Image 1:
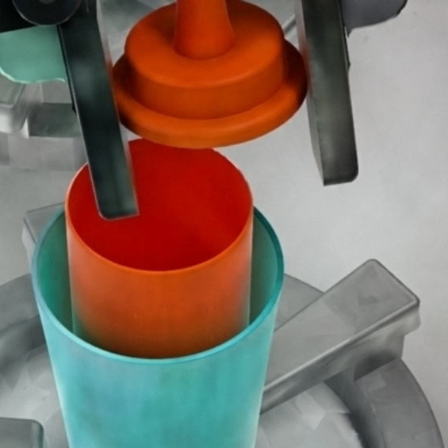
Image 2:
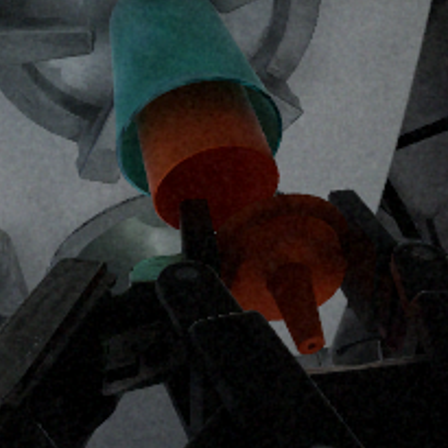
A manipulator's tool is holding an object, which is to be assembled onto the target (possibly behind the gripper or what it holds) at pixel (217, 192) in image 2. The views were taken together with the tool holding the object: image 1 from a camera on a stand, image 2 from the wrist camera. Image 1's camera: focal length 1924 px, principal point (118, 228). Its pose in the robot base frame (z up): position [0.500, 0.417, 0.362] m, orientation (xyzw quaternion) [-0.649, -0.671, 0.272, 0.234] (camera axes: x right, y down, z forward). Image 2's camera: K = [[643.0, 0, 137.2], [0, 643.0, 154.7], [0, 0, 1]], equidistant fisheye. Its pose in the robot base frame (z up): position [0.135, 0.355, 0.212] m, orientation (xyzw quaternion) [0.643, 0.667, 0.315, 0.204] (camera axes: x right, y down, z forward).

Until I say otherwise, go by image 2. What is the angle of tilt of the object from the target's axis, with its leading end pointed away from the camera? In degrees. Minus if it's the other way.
9
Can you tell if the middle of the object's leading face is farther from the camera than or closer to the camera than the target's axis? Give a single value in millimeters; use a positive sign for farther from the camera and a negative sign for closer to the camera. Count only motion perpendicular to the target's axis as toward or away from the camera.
-1
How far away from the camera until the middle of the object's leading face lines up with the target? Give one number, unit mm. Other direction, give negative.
1
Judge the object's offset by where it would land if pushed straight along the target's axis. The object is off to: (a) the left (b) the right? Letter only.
b
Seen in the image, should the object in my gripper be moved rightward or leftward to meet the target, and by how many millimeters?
Leftward, 10 mm
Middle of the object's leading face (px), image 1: (208, 89)
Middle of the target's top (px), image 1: (159, 201)
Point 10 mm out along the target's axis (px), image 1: (157, 164)
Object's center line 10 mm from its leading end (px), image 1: (204, 42)
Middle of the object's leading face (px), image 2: (278, 250)
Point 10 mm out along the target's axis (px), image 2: (225, 220)
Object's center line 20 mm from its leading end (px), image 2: (300, 311)
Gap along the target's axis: 24 mm
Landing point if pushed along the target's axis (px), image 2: (253, 179)
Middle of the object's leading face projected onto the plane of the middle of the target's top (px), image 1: (208, 183)
